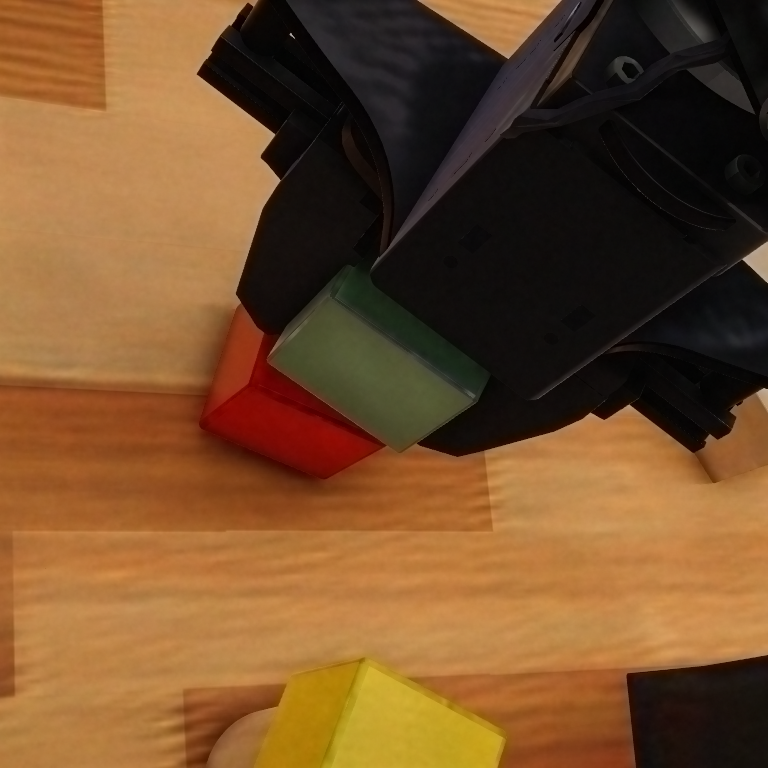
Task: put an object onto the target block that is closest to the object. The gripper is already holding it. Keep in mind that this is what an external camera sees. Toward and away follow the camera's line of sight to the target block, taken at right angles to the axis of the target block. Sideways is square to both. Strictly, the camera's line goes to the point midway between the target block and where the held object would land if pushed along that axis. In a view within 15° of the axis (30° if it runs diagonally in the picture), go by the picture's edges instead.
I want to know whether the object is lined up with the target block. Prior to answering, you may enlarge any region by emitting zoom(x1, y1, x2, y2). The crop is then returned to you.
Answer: zoom(100, 140, 560, 600)
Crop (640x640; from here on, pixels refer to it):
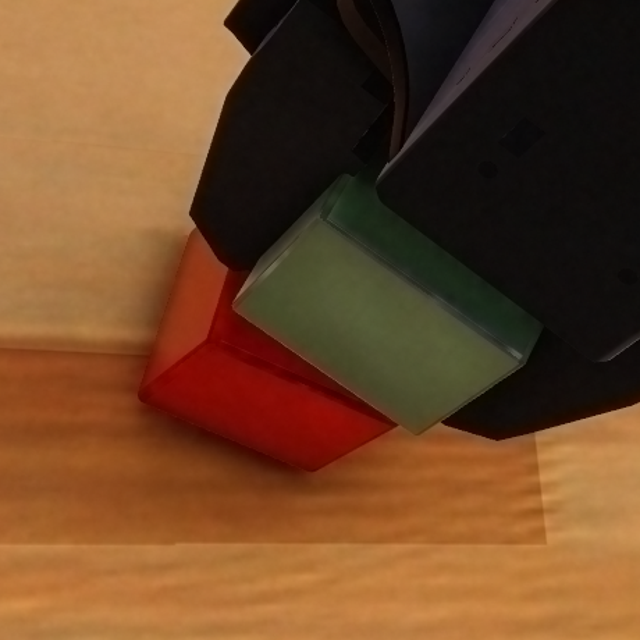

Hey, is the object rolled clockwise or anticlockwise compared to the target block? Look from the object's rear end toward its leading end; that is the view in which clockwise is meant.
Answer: Clockwise

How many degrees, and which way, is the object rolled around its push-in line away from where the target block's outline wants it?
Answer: 14° clockwise.

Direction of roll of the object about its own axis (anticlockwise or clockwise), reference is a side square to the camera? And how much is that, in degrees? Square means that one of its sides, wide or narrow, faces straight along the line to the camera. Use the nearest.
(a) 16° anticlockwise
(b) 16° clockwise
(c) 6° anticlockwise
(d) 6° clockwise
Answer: a

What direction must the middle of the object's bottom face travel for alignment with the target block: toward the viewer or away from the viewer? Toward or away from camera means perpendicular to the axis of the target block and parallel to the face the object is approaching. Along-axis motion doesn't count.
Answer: Away

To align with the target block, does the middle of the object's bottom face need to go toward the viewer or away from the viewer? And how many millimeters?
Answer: Away, 6.9 mm

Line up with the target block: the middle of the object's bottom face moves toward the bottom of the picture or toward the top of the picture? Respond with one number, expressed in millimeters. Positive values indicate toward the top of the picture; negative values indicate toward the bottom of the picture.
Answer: 2.5

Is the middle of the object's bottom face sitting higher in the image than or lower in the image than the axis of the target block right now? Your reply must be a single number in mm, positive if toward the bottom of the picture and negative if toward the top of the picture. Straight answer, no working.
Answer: 2.5

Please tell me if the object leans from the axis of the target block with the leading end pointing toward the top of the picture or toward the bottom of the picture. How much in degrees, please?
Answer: Down, 4°

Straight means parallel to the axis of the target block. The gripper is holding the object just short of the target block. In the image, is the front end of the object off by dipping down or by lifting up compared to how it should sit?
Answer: down
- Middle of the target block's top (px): x=334, y=292
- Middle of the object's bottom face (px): x=372, y=288
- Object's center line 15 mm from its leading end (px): x=423, y=243
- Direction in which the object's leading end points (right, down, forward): [-0.43, 0.34, 0.84]
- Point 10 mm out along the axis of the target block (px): x=366, y=269
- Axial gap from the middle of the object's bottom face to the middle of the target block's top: 19.4 mm
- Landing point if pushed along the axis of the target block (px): x=309, y=332
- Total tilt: 4°
